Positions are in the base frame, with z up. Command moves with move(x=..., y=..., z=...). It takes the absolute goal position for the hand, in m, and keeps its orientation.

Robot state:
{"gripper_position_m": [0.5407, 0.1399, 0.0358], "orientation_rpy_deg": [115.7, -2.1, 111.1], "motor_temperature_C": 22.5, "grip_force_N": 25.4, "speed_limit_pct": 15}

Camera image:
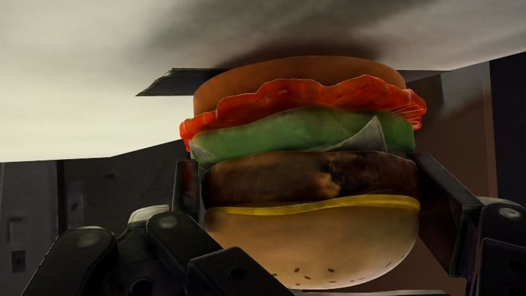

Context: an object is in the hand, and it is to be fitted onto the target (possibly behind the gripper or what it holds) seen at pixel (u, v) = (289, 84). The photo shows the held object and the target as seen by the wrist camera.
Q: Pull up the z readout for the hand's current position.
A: 0.0358
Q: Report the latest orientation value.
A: [115.7, -2.1, 111.1]
